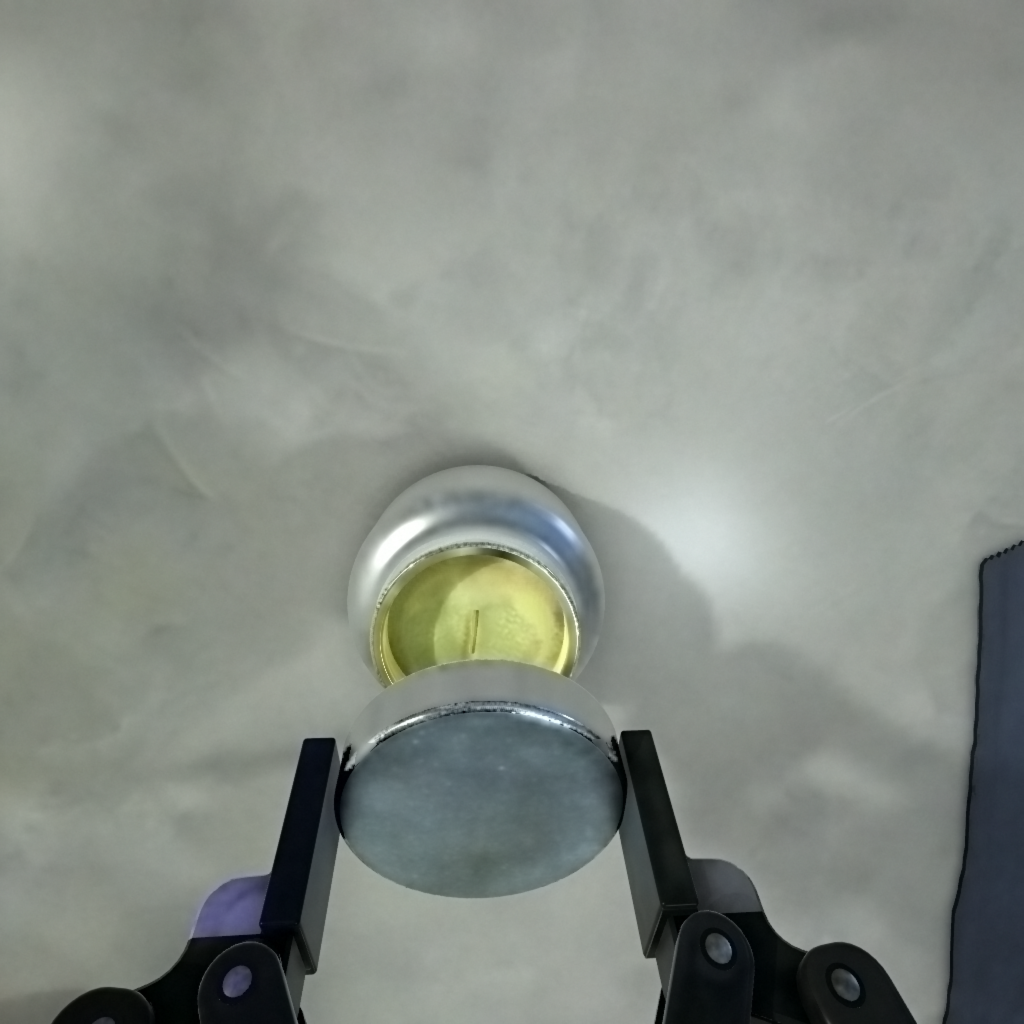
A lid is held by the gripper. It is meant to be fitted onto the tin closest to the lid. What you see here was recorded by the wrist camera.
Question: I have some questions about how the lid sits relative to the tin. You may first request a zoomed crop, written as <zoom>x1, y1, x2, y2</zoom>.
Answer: <zoom>200, 474, 750, 1024</zoom>
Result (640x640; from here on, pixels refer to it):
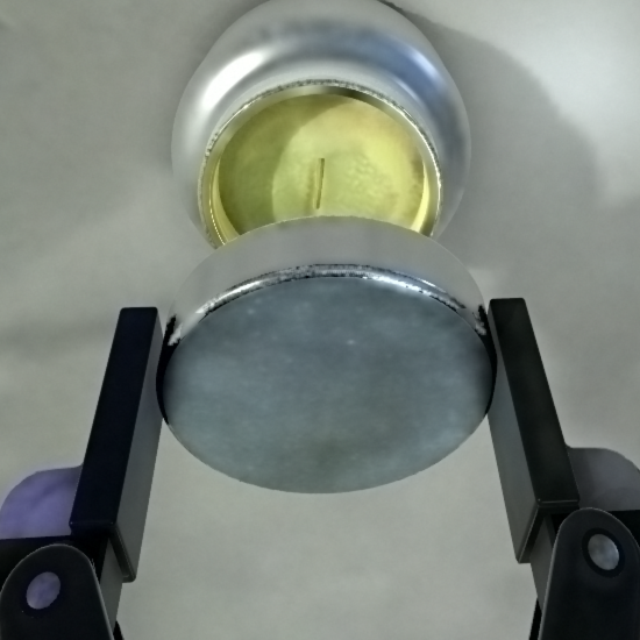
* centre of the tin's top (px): [321, 198]
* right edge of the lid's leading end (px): [485, 332]
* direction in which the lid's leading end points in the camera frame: [-0.06, -0.47, 0.88]
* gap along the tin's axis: 32 mm
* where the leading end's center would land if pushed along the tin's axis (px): [328, 251]
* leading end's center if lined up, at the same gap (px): [319, 272]

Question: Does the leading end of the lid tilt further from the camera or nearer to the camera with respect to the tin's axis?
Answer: nearer

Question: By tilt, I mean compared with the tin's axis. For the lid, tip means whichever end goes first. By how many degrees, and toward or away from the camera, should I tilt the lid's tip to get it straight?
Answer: 14 degrees, away from the camera.

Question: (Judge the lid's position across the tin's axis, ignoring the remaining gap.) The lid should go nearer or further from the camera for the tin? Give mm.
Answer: Nearer, 14 mm.

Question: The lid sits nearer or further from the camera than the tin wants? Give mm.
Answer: Further, 14 mm.

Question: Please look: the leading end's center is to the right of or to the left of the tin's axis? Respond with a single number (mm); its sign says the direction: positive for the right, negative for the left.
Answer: 2

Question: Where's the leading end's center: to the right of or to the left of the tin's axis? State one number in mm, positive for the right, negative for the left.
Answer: 2

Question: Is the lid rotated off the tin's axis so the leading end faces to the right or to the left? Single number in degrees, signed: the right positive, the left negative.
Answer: -1

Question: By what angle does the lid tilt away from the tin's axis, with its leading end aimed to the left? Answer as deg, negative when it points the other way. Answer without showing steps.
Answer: 1
